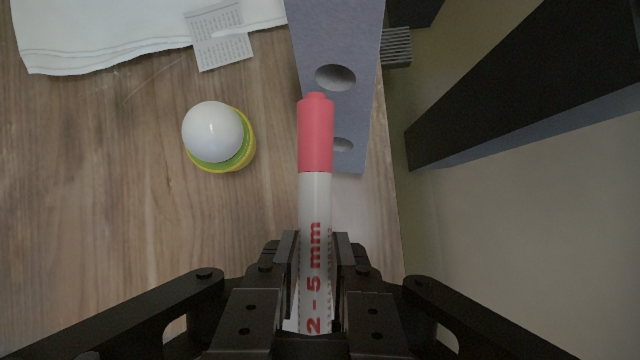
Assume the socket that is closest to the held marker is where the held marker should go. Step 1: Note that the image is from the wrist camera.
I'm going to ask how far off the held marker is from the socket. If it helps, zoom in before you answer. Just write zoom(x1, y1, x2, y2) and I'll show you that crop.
zoom(150, 0, 410, 260)
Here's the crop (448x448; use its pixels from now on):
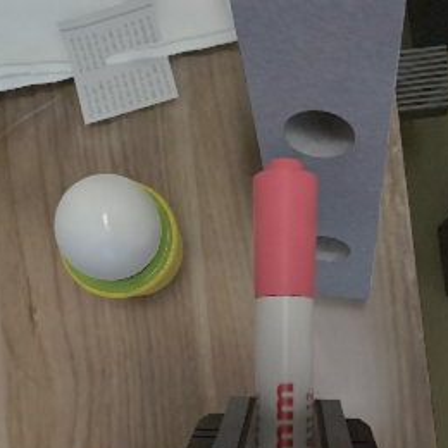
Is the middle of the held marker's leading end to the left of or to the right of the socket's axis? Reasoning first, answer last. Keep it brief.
Leading end at (285, 163), socket at (319, 135)
Gap along the axis ≈ 11.1 mm
Pushed straight in, it lands at (290, 131)
Its miss has a component of 28.4 px left
Scale that way ≈ 3.48 px/mm
Offset = 28.4 / 3.48 = 8.2 mm
Final answer: Left
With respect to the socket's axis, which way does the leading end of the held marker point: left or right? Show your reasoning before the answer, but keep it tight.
Leading end at (285, 163)
50 mm back along its center line: (284, 341)
If it were straight, that would be at (255, 329)
The difference has a component of 29.9 px right
At about 3.84 px/mm, that's 29.9 / 3.84 = 7.8 mm
Its back end leans asin(7.8 / 50) = 9° that way, so its leading end points left
Final answer: Left
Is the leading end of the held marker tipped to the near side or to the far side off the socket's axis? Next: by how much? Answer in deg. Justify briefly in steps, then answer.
If it were straight, the held marker would be seen about 55° from end-on
It's seen about 70° from end-on
Its back end leans 70 - 55 = 15° to the far side, so its leading end points to the near side
Final answer: Near side, 15 degrees
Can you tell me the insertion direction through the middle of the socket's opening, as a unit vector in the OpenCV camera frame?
[0.14, -0.92, 0.36]
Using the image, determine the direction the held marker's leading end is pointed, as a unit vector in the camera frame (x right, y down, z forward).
[0.00, -0.99, 0.11]
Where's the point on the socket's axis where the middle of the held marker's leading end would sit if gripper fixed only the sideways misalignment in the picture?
(314, 167)
